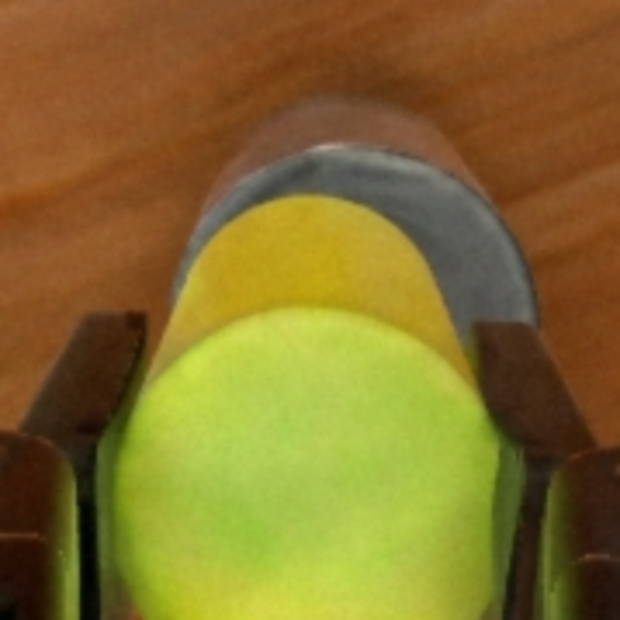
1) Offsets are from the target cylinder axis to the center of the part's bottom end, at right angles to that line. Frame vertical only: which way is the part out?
Toward the top

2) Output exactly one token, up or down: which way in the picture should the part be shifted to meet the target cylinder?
down

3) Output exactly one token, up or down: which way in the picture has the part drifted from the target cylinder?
up

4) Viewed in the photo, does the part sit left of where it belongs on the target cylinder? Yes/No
Yes

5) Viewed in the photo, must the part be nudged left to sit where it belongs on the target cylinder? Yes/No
No

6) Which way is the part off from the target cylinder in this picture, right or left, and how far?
Left, 5 mm
